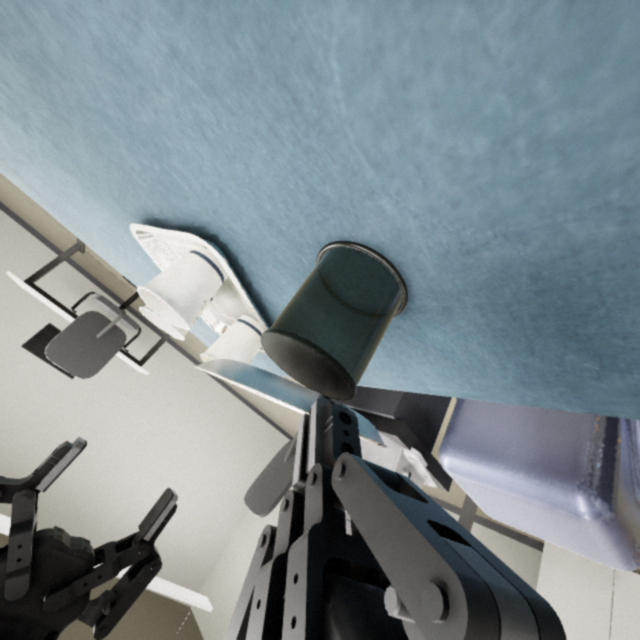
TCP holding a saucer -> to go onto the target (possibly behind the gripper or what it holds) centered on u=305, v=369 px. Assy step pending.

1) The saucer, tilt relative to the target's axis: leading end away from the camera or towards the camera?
towards
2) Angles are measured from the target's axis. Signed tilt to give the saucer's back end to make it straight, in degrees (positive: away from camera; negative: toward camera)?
-10.3°
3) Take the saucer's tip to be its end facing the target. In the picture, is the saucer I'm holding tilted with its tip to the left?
Yes
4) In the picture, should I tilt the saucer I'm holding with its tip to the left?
No
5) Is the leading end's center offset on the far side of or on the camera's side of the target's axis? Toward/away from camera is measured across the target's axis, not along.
camera's side
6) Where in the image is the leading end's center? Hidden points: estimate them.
x=297, y=389
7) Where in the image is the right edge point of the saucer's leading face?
x=366, y=419
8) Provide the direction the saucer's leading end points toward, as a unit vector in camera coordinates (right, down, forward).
[0.38, -0.88, 0.29]
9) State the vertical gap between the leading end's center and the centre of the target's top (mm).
19
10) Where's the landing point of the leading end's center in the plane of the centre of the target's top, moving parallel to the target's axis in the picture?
x=310, y=368
